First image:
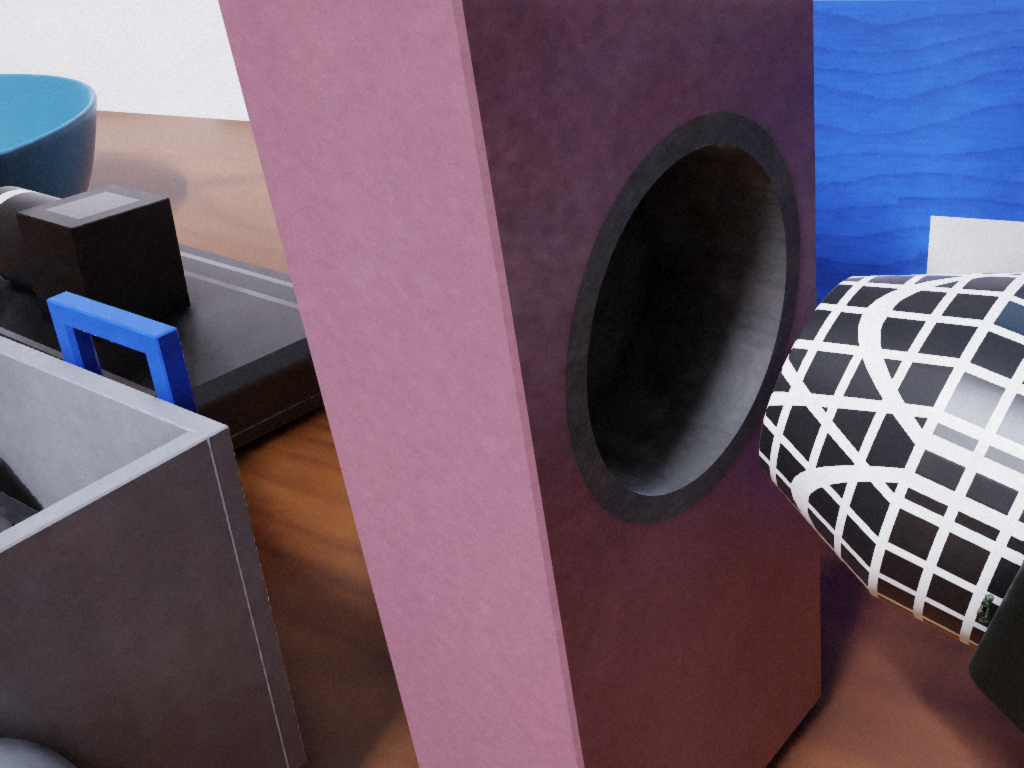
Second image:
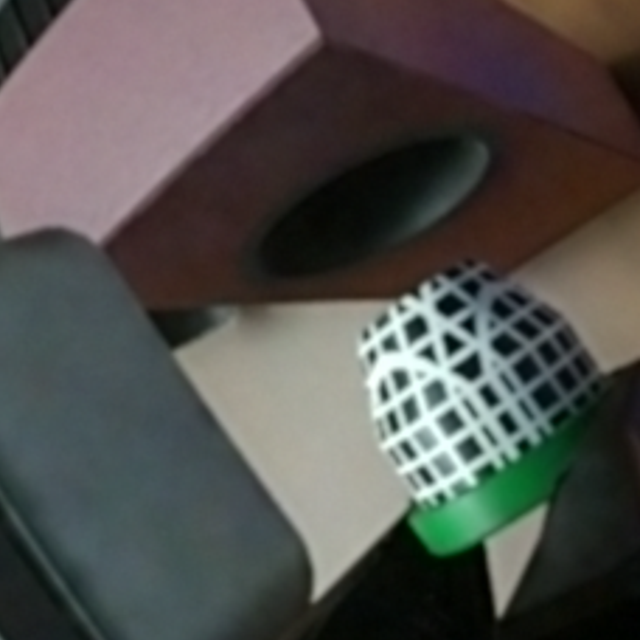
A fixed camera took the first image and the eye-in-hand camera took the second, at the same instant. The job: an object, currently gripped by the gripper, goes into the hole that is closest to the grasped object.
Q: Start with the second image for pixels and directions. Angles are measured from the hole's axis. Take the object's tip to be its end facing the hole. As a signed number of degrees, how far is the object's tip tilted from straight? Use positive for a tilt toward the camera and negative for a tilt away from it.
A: +10°
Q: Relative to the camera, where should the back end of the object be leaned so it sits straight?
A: Toward the camera
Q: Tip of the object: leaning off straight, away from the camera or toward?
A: Toward
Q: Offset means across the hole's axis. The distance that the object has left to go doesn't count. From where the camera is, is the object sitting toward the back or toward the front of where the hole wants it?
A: back
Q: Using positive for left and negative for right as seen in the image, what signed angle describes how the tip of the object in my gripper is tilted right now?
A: 8°
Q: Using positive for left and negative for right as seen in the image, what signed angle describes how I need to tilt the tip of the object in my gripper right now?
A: -8°
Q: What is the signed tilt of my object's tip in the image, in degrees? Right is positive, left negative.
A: -8°
